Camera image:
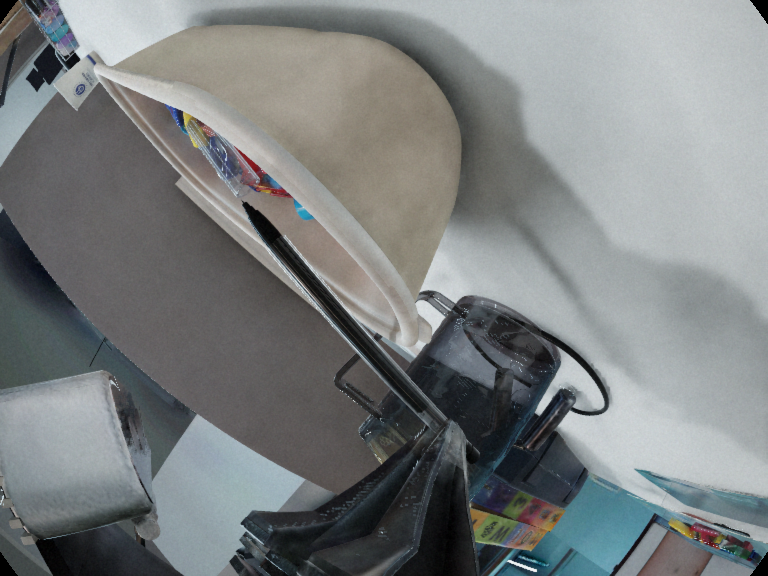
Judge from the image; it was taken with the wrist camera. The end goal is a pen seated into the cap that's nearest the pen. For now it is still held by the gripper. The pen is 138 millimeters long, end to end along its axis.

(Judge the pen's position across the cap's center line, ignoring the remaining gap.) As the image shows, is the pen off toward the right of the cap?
No

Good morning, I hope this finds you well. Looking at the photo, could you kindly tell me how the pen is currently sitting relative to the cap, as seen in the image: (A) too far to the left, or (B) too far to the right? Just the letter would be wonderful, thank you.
A

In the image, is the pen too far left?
Yes
